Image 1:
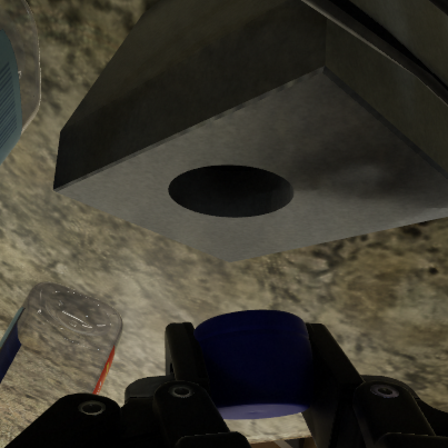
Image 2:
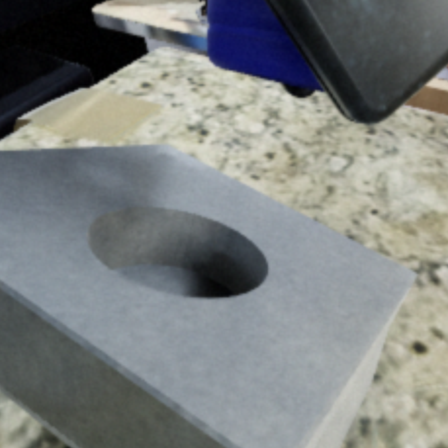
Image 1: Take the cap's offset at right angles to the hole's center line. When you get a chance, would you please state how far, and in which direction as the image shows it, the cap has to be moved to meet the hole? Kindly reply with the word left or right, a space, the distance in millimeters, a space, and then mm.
left 6.7 mm
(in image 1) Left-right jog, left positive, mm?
6.7 mm
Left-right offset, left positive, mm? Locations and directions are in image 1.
-6.7 mm
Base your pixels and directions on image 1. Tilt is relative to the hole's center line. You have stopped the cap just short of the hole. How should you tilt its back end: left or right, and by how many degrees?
Left, 8°
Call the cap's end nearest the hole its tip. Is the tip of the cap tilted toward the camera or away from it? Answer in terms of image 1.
away
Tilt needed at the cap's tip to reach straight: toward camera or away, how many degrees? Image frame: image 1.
Toward, 5°
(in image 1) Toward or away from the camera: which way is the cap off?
Away from the camera
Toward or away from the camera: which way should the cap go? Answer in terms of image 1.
Toward the camera
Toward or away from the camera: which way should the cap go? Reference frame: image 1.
Toward the camera
